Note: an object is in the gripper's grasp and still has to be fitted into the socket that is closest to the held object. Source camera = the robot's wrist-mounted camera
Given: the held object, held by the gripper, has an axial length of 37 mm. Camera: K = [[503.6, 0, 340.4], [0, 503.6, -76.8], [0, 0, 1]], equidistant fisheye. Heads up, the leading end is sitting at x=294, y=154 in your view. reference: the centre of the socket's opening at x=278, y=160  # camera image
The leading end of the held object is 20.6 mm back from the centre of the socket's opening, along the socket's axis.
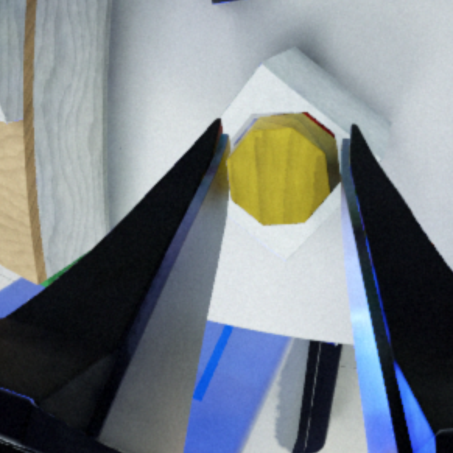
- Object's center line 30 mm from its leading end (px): x=281, y=172
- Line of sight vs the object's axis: 8 degrees
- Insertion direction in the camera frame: [0.16, 0.13, 0.98]
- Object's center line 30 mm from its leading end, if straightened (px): x=257, y=200
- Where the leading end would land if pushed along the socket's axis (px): x=311, y=132

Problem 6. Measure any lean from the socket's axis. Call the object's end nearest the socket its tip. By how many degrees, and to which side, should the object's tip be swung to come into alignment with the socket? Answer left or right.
9 degrees, right

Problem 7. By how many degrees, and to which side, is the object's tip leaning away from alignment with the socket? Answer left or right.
9 degrees, left

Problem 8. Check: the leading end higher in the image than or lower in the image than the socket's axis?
Higher

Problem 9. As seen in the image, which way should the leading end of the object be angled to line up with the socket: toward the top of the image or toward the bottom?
top

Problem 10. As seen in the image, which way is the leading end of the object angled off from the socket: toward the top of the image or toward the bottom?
bottom
